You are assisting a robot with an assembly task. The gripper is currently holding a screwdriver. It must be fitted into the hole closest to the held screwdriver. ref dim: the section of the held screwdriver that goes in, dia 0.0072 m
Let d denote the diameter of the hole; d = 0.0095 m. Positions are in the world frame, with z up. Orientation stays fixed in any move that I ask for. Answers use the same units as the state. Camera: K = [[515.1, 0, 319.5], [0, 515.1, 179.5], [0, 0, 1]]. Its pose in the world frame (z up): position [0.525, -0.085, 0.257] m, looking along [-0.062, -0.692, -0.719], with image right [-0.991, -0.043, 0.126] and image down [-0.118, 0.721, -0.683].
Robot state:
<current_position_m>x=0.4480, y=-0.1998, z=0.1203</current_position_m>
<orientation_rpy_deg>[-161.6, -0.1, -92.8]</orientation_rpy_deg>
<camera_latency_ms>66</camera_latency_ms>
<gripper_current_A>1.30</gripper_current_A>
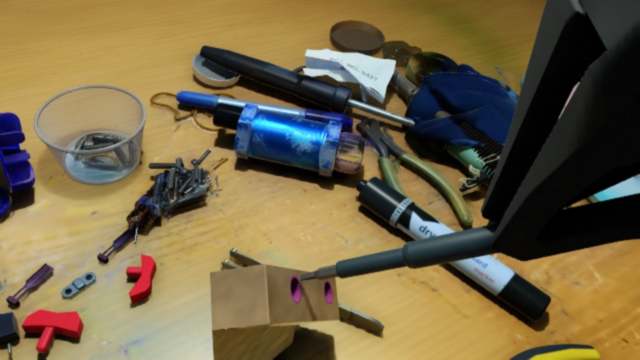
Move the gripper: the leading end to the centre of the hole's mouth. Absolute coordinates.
x=0.4495, y=-0.1946, z=0.1199

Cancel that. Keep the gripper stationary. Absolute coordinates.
x=0.4480, y=-0.1998, z=0.1203
